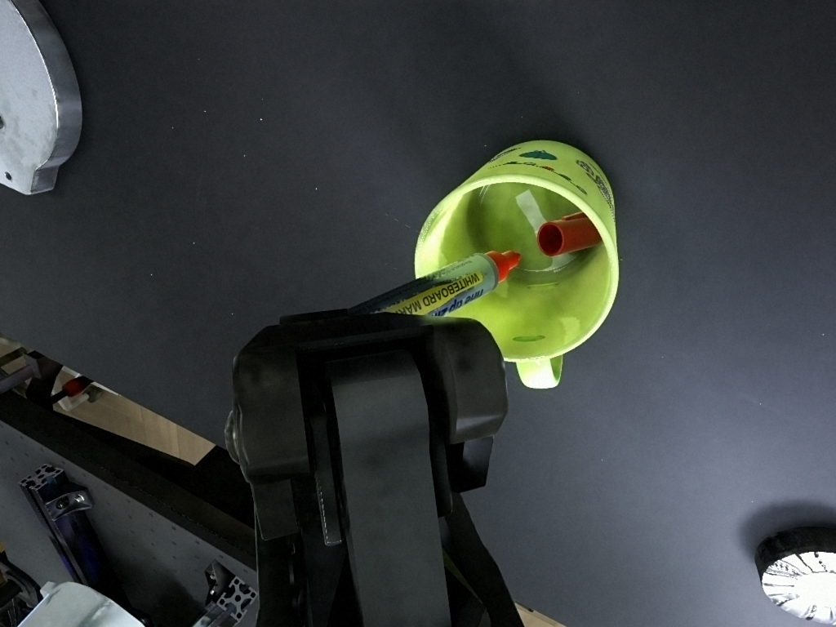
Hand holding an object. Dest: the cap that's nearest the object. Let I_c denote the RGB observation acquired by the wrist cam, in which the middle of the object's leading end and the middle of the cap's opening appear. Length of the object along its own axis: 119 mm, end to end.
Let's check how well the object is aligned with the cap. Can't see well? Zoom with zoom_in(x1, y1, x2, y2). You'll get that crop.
zoom_in(460, 140, 640, 320)
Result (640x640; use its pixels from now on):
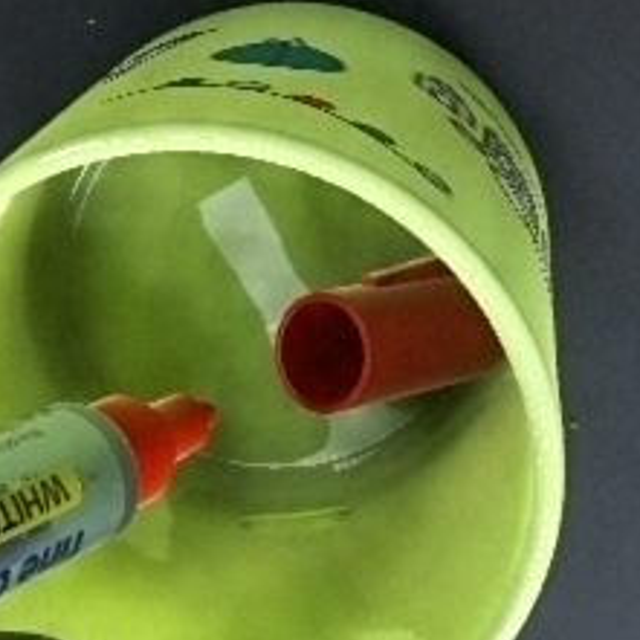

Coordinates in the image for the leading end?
(213, 408)

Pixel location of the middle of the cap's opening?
(320, 354)

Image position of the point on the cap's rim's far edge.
(281, 362)

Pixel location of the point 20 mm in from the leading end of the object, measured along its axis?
(118, 454)

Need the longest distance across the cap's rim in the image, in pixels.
105

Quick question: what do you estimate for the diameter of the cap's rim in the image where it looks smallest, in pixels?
82

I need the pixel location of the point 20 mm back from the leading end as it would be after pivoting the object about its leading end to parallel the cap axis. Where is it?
(100, 433)

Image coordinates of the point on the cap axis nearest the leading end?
(168, 385)

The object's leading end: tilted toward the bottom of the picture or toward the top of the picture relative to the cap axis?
up

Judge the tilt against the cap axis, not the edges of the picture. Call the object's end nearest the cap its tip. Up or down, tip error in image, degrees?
Up 9°

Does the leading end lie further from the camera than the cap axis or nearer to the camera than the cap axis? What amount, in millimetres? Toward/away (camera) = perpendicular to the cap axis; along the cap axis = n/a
7.3 mm nearer

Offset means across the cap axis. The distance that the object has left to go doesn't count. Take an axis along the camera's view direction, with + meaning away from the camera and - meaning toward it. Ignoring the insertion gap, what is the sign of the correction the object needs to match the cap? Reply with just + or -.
+

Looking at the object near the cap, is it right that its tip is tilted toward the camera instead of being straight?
No

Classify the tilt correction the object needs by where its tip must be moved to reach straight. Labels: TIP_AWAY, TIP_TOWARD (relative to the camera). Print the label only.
TIP_TOWARD

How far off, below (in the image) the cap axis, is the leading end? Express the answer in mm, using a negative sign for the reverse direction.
4.3

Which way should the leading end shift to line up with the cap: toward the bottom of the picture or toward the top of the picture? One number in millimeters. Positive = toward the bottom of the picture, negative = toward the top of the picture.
-4.3
